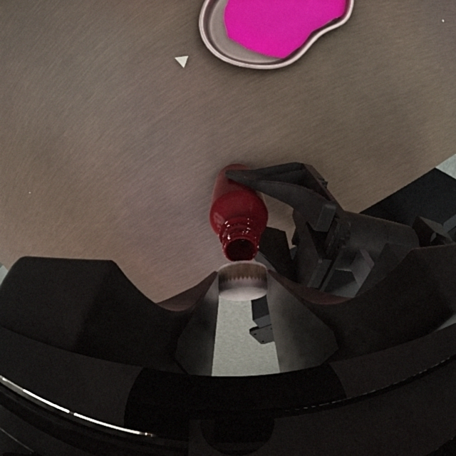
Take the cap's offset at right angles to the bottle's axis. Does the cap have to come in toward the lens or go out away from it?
out
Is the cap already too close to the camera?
Yes
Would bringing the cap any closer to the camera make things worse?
Yes
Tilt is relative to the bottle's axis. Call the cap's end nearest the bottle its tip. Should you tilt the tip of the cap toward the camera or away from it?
away
